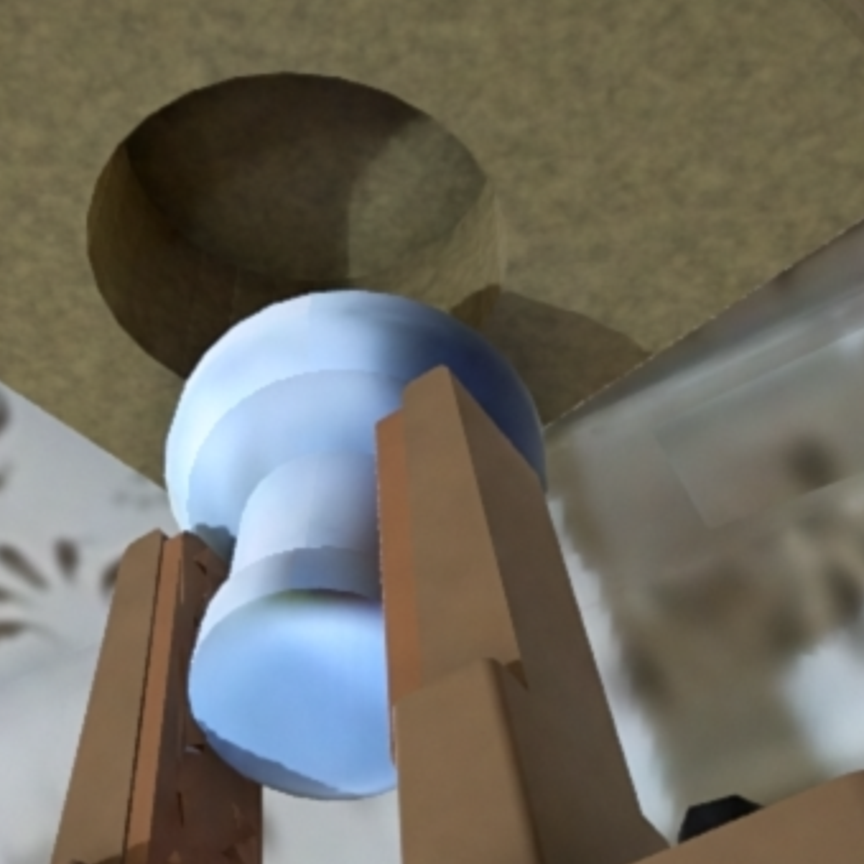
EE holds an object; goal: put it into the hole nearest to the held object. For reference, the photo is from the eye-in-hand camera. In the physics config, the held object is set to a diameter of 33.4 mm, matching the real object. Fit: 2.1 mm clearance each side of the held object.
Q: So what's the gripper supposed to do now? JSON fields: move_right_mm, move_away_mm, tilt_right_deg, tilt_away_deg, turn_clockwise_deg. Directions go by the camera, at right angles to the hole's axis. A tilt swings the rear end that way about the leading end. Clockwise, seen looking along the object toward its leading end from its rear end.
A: {"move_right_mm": -6.9, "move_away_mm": -13.6, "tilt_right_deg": 3, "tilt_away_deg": 14, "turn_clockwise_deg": 0}
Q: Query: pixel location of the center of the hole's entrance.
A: x=295, y=256
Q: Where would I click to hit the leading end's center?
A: x=357, y=460
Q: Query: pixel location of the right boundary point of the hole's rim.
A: x=506, y=271
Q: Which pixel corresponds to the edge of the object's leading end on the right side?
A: x=544, y=479
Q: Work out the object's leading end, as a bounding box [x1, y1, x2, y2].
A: [174, 292, 544, 610]
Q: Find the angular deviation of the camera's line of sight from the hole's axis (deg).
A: 38
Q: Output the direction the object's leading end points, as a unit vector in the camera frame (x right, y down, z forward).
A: [0.10, -0.47, 0.88]
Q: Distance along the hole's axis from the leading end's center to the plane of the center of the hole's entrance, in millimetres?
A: 11.6 mm
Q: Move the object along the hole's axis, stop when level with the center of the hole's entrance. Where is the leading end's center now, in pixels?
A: x=361, y=374
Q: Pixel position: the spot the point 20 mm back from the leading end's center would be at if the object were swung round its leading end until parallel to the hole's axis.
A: x=348, y=635
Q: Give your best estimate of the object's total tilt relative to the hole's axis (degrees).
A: 14
